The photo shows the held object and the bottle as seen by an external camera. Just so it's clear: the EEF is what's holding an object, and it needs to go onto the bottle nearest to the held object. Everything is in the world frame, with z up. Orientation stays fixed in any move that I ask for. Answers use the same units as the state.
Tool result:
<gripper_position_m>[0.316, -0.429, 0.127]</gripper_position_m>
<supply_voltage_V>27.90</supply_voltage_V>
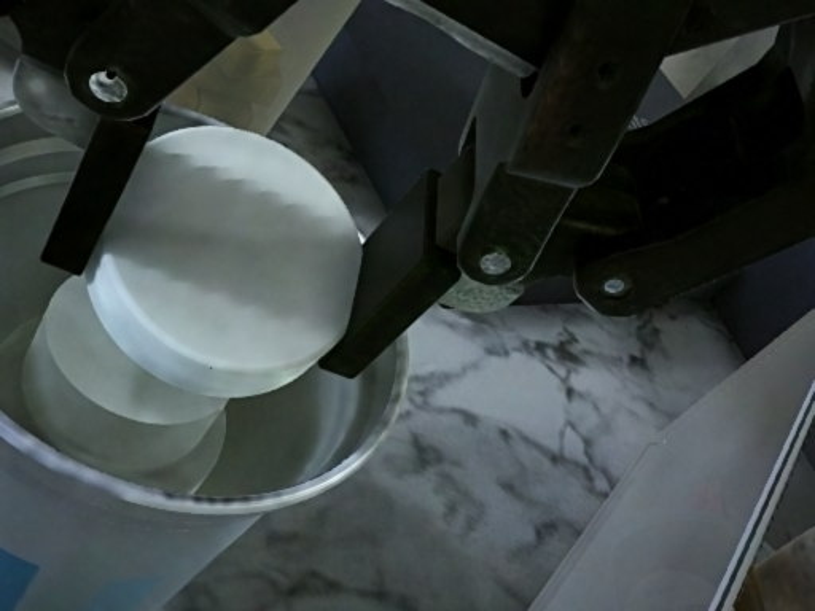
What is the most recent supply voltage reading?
27.90 V
